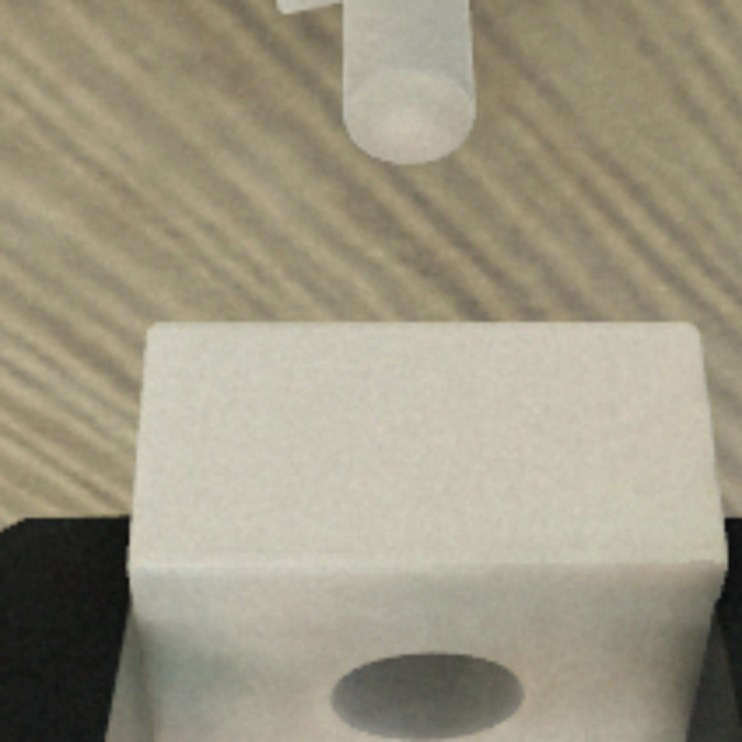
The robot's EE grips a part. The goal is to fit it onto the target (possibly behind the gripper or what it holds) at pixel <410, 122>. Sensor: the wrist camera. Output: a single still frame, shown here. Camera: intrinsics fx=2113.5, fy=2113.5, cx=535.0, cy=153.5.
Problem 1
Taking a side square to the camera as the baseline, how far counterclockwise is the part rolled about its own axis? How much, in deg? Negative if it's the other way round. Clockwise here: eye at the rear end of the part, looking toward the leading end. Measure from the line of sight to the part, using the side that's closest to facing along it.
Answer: -2

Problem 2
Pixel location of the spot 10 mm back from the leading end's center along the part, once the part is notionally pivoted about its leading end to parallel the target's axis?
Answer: [424, 605]

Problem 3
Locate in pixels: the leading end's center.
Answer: [420, 462]

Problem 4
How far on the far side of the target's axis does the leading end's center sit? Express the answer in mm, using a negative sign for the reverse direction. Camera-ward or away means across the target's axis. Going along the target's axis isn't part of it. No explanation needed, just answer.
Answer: -1

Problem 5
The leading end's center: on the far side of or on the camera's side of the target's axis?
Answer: camera's side

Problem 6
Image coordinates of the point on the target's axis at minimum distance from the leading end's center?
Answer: [420, 470]

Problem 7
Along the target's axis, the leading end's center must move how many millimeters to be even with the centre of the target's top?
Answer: 30 mm

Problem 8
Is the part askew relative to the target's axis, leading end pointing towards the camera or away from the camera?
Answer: towards

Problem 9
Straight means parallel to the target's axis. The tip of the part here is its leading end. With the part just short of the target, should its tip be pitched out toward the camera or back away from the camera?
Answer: Back away from the camera

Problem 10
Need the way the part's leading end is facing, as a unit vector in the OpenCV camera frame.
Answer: [-0.05, -0.76, 0.65]

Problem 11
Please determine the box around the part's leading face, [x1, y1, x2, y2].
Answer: [140, 313, 706, 589]

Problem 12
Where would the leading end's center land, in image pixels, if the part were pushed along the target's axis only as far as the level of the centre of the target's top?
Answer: [410, 114]

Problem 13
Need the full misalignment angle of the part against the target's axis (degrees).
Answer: 6
